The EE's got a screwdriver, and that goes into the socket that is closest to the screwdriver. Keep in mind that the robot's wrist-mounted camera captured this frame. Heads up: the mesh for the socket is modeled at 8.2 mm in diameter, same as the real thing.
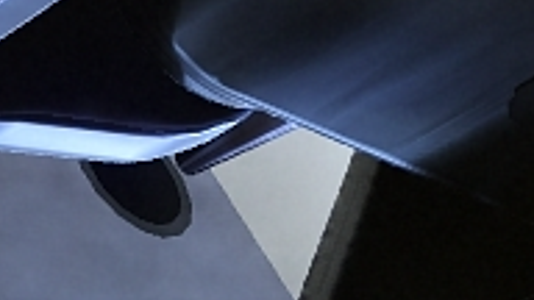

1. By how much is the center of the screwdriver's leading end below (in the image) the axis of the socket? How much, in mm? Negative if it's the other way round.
1.8
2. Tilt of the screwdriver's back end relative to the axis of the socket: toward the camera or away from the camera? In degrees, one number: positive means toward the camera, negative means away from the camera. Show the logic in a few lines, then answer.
Leading end at (185, 163)
10 mm back along its center line: (290, 89)
If it were straight, that would be at (286, 72)
The difference has a component of 6.9 px toward the camera
At about 6.38 px/mm, that's 6.9 / 6.38 = 1.1 mm
Its back end leans asin(1.1 / 10) = 6° that way, so its leading end points away from the camera
=> 6
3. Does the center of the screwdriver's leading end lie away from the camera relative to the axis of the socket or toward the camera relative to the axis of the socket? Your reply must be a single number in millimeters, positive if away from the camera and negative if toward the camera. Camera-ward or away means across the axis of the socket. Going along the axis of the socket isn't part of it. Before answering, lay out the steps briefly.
Leading end at (185, 163), socket at (133, 174)
Gap along the axis ≈ 1.5 mm
Pushed straight in, it lands at (170, 176)
Its miss has a component of 25.4 px away from the camera
Scale that way ≈ 7.42 px/mm
Offset = 25.4 / 7.42 = 3.4 mm
=> 3.4
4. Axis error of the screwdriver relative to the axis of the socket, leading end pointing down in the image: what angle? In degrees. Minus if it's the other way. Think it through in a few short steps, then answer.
Leading end at (185, 163)
10 mm back along its center line: (290, 89)
If it were straight, that would be at (286, 72)
The difference has a component of 15.0 px down in the image
At about 14.99 px/mm, that's 15.0 / 14.99 = 1.0 mm
Its back end leans asin(1.0 / 10) = 6° that way, so its leading end points up in the image
=> -6
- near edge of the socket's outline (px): (109, 195)
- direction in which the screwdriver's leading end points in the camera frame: [-0.76, 0.55, 0.35]
